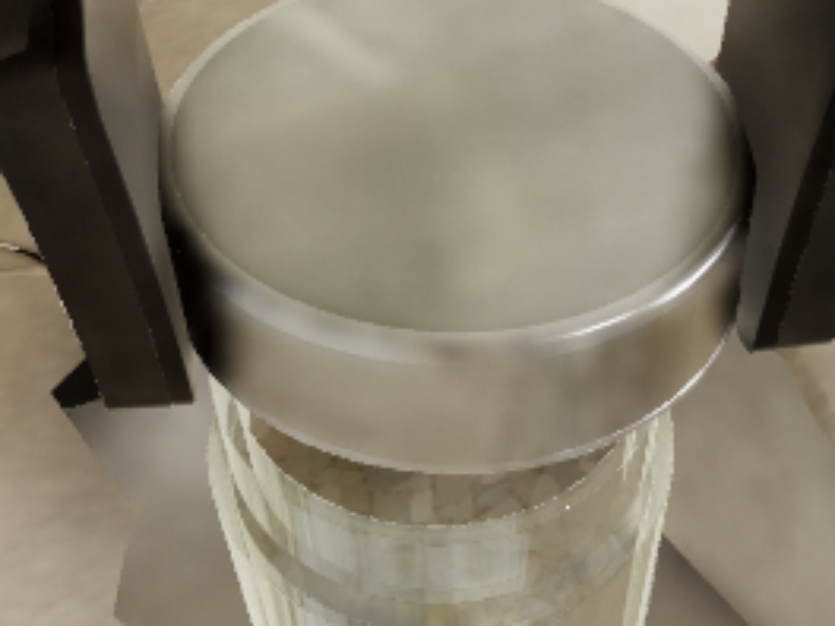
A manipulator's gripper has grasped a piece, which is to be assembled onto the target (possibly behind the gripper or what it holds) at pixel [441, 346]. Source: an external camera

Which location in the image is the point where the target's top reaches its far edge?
(435,176)

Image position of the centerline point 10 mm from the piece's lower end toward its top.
(460,164)

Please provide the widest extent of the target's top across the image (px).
457

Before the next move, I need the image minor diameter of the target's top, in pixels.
364

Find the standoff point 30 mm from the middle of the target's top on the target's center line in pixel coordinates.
(427,84)

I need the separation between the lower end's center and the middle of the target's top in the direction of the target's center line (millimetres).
10.2

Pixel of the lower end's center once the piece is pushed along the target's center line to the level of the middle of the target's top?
(466,340)

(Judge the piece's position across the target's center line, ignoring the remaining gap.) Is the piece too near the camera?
No

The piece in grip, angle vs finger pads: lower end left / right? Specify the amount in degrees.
0.2° right

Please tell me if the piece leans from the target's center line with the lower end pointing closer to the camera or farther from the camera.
Closer

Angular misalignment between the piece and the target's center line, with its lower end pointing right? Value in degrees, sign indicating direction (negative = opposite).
+0.2
